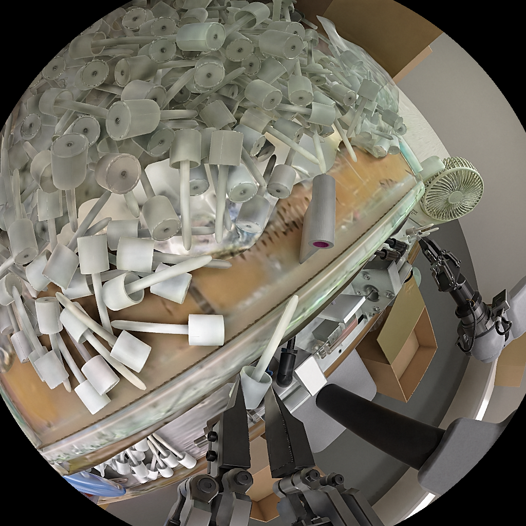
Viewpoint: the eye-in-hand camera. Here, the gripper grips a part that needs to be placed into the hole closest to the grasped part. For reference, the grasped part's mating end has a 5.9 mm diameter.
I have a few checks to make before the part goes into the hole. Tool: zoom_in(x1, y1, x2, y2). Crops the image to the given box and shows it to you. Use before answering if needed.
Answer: zoom_in(210, 210, 380, 380)
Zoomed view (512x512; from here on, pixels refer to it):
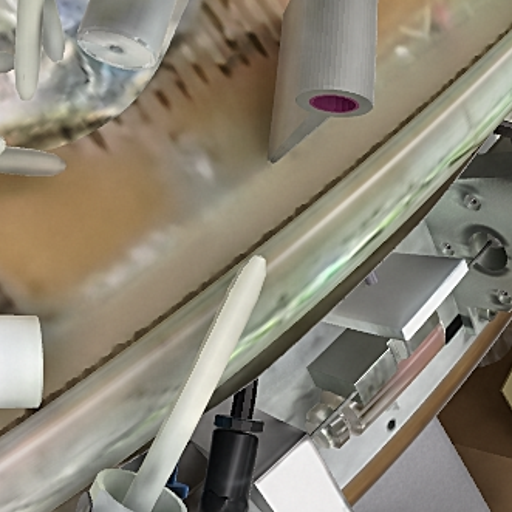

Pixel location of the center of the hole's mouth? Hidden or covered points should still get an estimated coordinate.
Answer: (334, 104)

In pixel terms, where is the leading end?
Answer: (260, 255)

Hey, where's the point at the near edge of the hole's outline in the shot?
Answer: (335, 96)

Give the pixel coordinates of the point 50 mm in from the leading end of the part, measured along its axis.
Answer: (148, 483)

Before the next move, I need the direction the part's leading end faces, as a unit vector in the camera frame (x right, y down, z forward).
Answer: [0.42, -0.91, 0.08]

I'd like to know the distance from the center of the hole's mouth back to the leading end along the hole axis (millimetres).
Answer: 27.9 mm

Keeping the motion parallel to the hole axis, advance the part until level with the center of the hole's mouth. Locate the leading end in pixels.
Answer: (278, 113)

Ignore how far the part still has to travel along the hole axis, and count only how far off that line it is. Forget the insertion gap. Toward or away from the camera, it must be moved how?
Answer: Toward the camera

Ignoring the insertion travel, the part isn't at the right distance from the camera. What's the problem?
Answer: It's too far from the camera.

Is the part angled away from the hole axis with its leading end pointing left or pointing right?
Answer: Right
